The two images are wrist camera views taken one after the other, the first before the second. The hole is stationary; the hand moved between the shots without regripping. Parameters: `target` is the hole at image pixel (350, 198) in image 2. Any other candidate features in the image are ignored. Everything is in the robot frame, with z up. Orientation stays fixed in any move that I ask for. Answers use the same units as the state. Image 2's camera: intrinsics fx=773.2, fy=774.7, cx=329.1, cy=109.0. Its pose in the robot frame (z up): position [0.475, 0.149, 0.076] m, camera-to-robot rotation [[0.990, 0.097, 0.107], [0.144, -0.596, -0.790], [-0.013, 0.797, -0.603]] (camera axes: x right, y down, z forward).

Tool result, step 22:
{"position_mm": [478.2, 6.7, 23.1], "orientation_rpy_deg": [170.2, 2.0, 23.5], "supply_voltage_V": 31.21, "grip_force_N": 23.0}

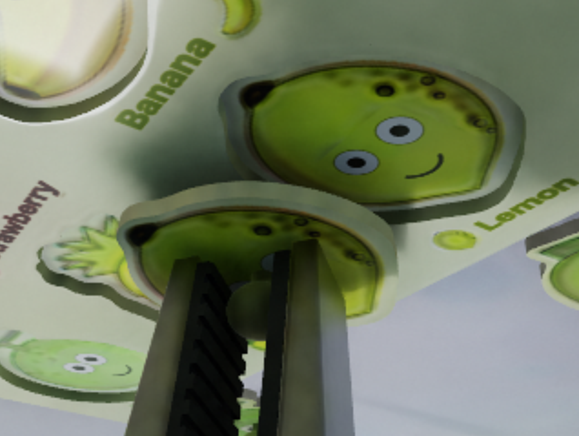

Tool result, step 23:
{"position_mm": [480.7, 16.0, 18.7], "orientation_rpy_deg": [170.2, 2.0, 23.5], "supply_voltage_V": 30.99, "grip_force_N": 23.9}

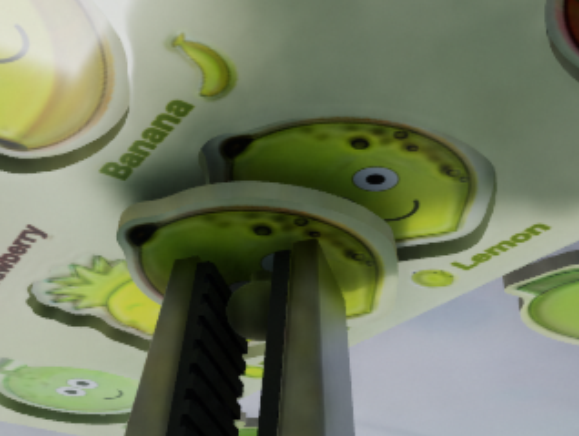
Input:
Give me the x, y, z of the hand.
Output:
[480.7, 16.0, 18.7]
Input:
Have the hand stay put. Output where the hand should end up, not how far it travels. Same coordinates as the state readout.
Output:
[480.7, 16.0, 18.7]
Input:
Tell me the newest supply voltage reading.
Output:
30.99 V
